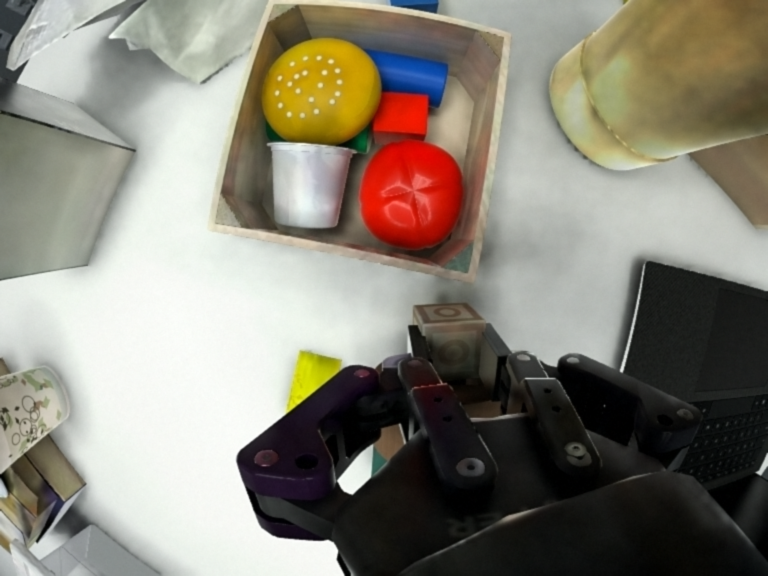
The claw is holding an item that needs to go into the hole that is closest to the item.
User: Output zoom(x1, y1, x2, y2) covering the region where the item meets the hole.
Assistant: zoom(370, 260, 510, 400)
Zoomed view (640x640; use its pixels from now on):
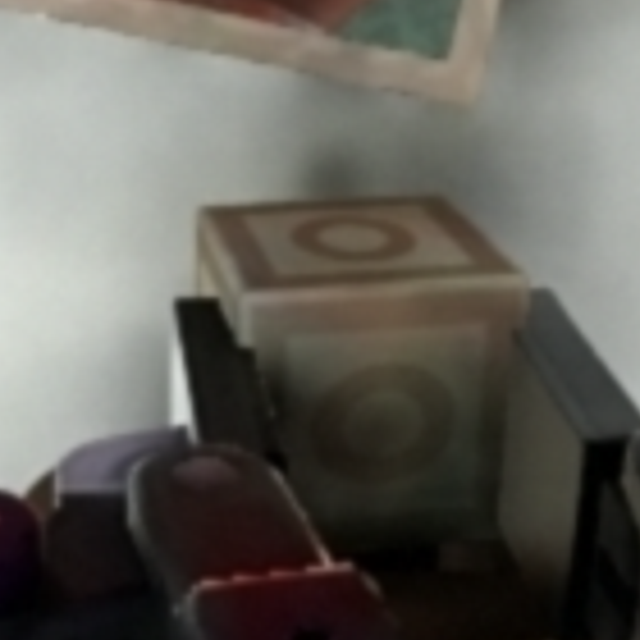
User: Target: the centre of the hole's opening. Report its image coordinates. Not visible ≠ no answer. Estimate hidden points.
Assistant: (336,516)
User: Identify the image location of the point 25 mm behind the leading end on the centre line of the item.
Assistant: (352,275)
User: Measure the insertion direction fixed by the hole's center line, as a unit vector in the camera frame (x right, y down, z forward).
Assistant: [-0.03, 0.99, 0.14]
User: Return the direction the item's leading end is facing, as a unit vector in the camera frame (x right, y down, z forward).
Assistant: [0.02, 0.97, 0.25]
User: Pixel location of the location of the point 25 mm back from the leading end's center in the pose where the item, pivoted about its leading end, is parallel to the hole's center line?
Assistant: (359,267)
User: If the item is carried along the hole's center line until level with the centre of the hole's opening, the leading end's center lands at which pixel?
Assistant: (341,517)
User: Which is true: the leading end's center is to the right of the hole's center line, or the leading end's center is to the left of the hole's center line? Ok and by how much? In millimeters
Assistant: right, 1 mm
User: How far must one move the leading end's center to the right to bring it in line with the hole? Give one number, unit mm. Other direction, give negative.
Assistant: -1
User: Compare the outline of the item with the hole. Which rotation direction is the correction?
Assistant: Clockwise
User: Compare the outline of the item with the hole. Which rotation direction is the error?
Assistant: Counterclockwise
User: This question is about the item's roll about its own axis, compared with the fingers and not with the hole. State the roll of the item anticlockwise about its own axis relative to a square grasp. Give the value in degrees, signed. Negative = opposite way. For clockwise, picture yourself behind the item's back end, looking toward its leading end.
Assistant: 4
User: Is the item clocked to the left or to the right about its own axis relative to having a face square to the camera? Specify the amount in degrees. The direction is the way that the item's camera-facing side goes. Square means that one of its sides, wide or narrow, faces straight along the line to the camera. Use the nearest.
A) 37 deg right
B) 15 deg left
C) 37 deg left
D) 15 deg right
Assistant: D
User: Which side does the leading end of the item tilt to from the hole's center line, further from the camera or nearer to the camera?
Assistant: further
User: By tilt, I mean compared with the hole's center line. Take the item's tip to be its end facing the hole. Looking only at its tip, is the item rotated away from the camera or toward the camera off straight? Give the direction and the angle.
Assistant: Away from the camera, 7°
